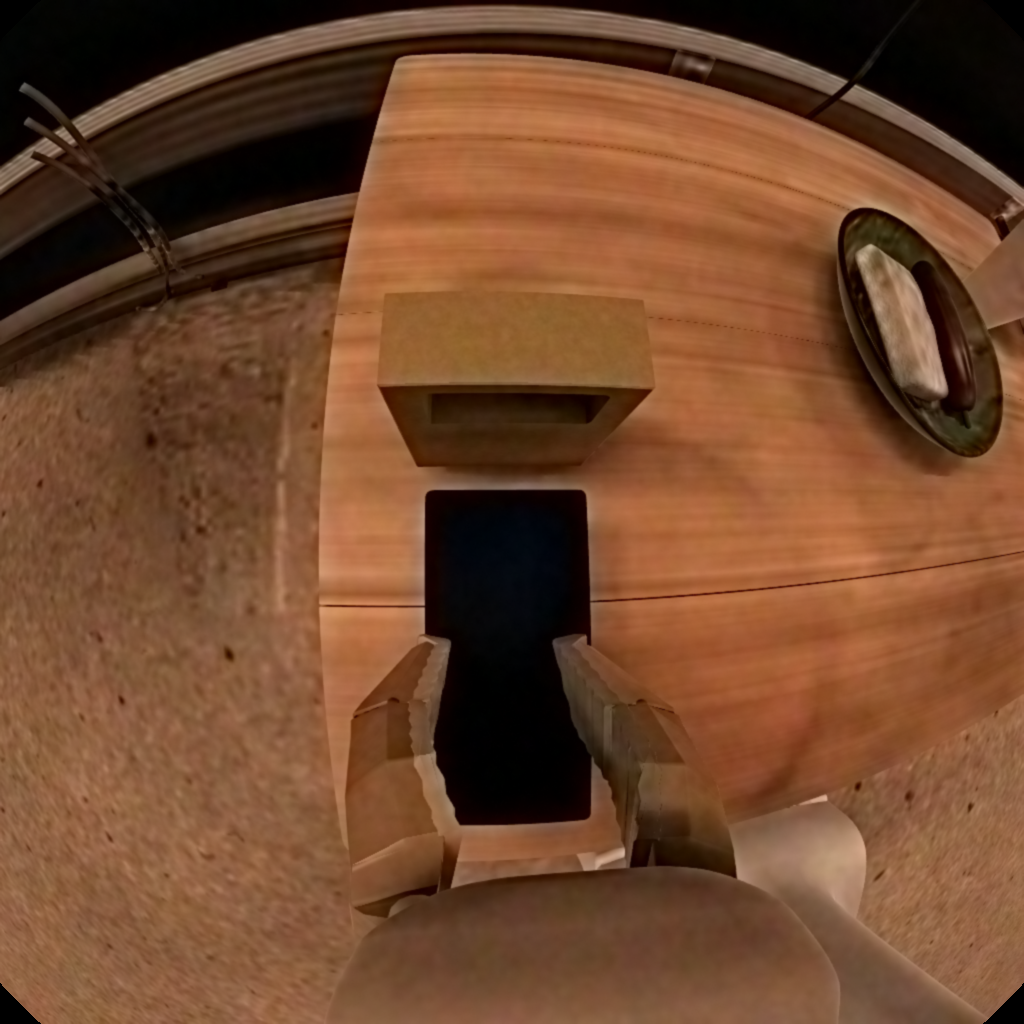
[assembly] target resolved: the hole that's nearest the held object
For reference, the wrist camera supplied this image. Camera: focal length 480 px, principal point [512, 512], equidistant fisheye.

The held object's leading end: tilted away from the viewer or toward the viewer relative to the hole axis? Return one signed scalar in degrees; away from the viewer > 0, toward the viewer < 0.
0
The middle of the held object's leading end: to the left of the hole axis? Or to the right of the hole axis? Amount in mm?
3.9 mm left
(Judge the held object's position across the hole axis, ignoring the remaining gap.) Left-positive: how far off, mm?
3.9 mm
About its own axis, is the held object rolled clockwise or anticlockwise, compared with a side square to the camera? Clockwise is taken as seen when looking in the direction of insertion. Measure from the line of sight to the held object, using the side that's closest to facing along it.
clockwise
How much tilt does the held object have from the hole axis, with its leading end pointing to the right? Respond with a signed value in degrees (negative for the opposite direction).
0
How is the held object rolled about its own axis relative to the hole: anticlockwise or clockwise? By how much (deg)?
1° anticlockwise
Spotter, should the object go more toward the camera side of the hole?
Yes
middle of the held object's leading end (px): [504, 495]
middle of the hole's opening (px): [513, 409]
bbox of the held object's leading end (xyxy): [425, 488, 586, 501]
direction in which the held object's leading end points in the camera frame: [-0.02, -0.99, 0.14]
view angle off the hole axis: 70°
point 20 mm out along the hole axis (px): [515, 467]
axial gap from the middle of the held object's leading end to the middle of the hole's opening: 23.8 mm
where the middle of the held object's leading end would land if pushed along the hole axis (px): [503, 434]
